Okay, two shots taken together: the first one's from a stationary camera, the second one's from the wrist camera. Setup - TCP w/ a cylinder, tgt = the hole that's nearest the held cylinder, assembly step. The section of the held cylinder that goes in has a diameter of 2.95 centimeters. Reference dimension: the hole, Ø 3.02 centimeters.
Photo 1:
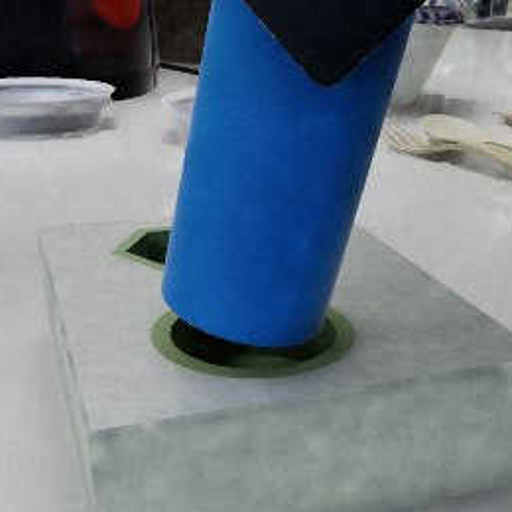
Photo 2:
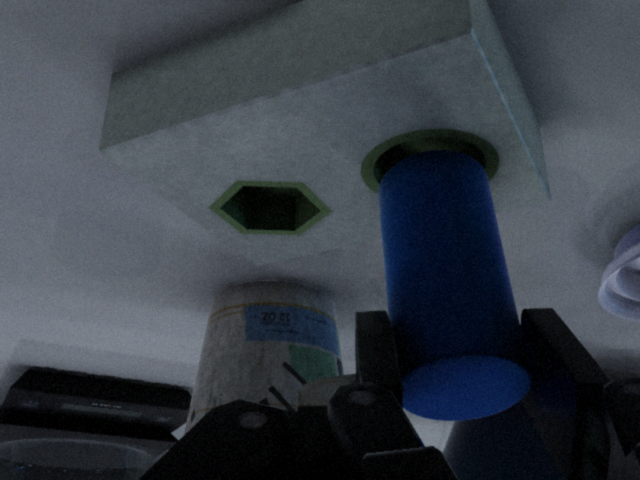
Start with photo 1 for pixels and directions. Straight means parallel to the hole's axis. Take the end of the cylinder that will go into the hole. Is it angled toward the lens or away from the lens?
Away from the lens

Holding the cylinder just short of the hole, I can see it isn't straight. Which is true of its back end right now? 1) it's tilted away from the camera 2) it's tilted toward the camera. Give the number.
2

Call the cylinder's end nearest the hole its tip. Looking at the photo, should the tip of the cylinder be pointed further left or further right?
It should be pointed further right.

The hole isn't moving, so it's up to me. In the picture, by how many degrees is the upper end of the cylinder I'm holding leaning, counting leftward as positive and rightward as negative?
-12.9°

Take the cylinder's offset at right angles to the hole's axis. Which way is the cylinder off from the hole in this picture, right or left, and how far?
Left, 1.9 mm
